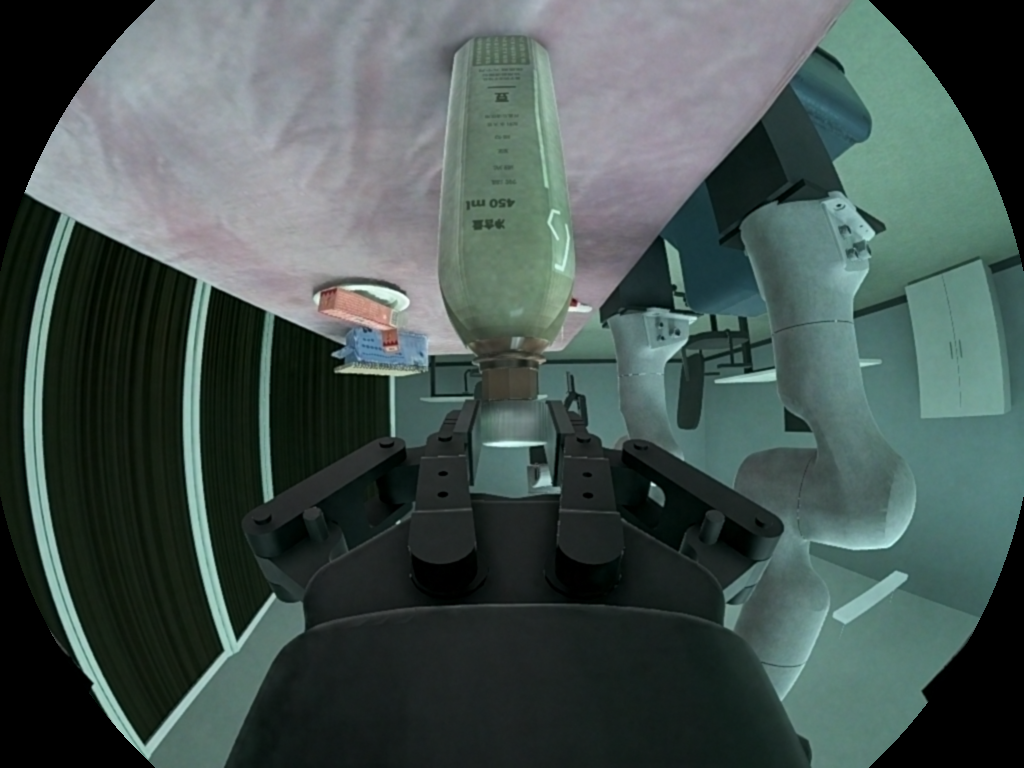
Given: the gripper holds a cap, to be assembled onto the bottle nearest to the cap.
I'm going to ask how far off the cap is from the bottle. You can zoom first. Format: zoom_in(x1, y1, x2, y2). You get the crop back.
zoom_in(460, 380, 570, 490)
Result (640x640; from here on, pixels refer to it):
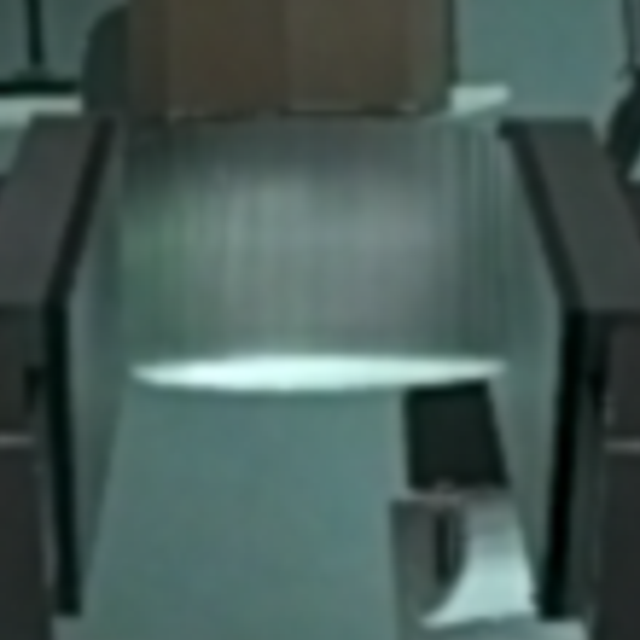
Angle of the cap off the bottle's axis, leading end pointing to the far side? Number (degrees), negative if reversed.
9
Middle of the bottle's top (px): x=292, y=117
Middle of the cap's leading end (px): x=315, y=152
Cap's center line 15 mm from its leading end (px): x=319, y=357
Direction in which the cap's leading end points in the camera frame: [-0.01, -0.97, 0.23]
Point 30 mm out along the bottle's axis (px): x=303, y=524
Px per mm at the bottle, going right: 13.6
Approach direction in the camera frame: [-0.03, -1.00, 0.09]
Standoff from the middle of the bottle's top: 2.6 mm
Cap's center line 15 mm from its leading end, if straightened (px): x=321, y=357
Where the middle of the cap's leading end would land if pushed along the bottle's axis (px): x=314, y=116
